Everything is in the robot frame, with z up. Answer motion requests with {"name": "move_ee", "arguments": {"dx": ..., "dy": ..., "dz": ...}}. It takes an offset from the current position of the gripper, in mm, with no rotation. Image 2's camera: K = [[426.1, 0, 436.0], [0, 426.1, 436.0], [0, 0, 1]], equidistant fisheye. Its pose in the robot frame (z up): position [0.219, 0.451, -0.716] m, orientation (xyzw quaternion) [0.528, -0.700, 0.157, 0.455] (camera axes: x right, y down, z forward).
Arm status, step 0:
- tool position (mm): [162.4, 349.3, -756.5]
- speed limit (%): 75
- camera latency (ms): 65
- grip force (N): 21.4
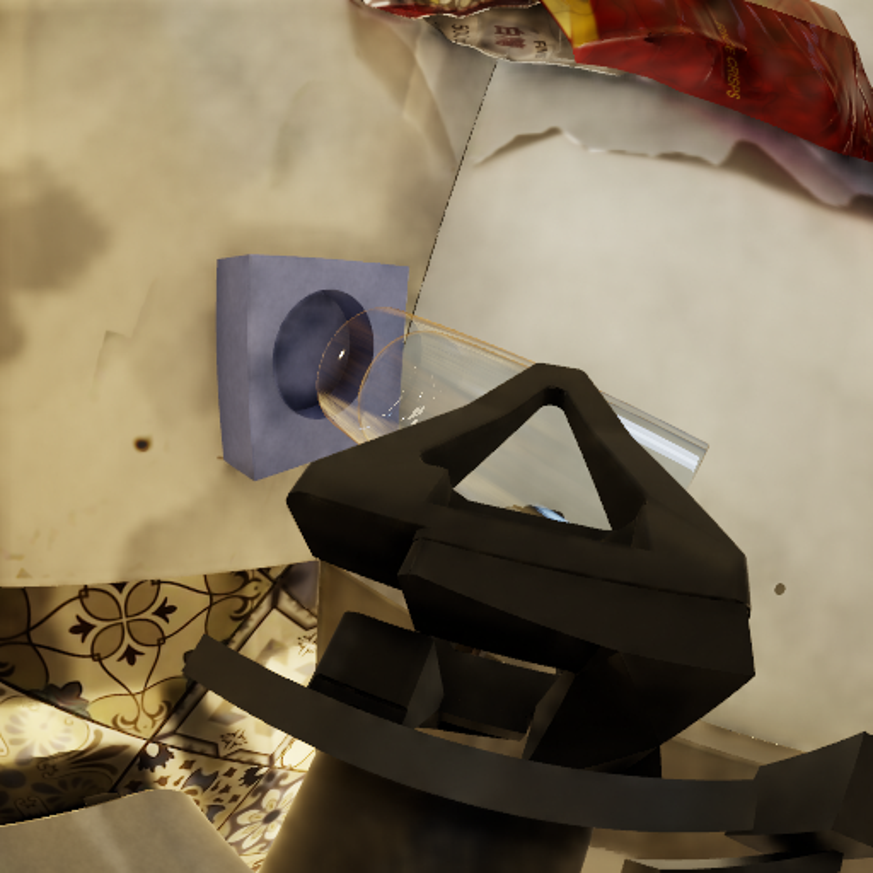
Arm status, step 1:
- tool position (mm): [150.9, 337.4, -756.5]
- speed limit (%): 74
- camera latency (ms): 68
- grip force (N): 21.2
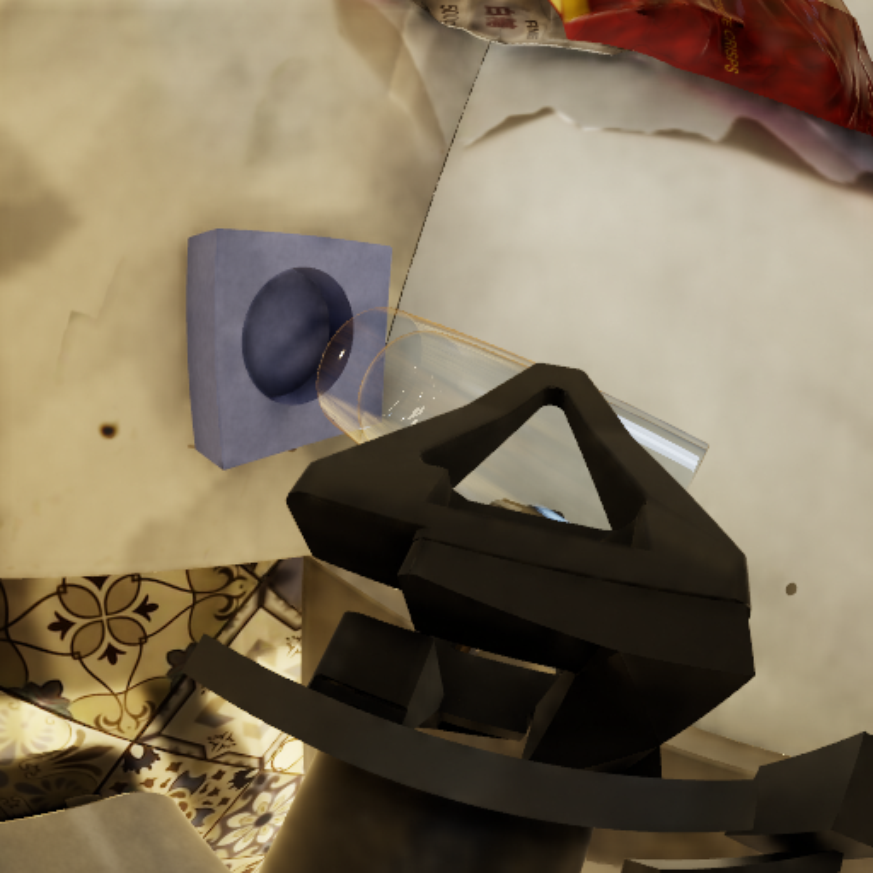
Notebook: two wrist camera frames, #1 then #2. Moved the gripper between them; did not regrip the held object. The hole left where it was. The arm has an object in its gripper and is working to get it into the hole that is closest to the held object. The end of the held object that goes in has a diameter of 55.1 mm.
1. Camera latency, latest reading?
68 ms
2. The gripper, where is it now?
[150.9, 337.4, -756.5]
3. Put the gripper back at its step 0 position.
{"name": "move_ee", "arguments": {"dx": 11.5, "dy": 11.9, "dz": 0.0}}
